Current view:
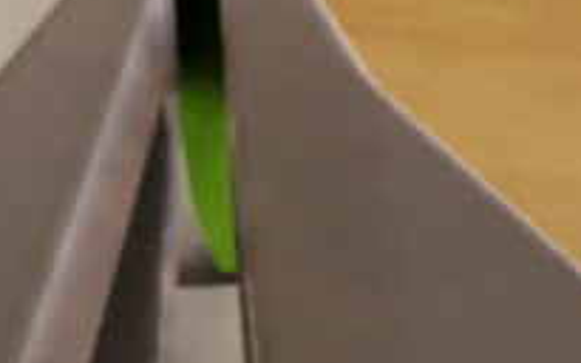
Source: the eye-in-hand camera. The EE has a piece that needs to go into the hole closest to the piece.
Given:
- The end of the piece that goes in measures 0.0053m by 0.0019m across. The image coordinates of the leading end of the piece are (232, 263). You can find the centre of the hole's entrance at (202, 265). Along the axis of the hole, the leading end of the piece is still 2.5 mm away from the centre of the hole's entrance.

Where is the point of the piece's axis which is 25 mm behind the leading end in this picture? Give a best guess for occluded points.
(199, 28)

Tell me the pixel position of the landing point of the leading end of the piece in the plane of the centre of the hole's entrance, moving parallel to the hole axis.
(235, 280)

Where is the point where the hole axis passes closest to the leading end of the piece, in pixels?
(199, 248)

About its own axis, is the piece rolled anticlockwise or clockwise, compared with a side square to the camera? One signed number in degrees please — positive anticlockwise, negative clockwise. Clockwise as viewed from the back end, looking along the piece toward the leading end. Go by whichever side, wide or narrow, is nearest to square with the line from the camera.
-15.4

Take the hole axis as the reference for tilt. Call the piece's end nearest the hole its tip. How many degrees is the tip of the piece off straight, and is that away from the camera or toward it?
10.5°, toward the camera

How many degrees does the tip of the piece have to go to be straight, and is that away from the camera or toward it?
10.5°, away from the camera

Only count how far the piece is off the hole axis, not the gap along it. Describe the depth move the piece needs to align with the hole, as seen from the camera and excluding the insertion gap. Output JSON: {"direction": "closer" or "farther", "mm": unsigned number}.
{"direction": "farther", "mm": 2.1}

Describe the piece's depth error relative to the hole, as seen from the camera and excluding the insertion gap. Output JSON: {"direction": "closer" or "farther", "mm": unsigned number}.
{"direction": "closer", "mm": 2.1}

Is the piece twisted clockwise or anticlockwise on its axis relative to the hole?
Clockwise

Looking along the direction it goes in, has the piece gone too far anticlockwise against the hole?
No
